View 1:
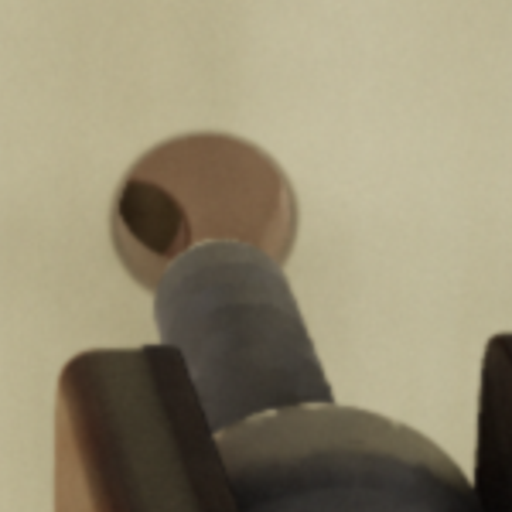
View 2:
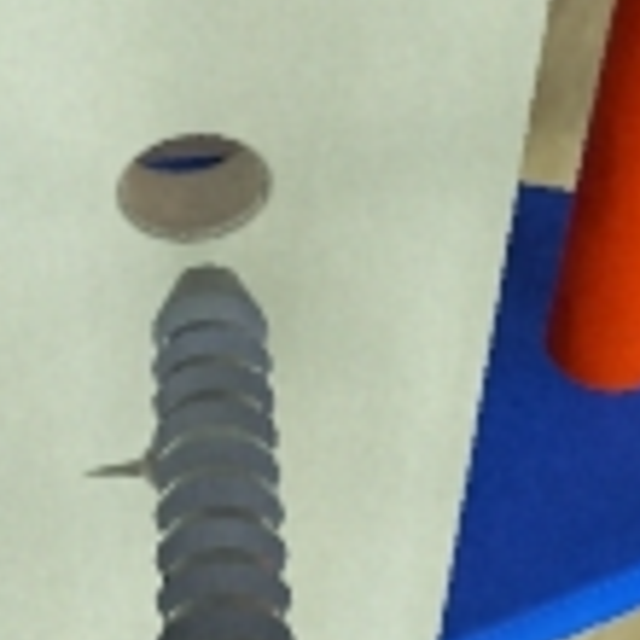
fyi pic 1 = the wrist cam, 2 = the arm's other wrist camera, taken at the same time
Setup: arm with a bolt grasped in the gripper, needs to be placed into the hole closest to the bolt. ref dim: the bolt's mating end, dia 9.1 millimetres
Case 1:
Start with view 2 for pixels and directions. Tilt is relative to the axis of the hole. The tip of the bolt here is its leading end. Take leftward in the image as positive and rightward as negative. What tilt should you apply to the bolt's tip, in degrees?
4°
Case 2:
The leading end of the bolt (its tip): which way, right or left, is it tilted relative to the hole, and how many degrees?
Right, 4°
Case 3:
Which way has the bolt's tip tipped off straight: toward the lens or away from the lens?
Away from the lens, by 3°.
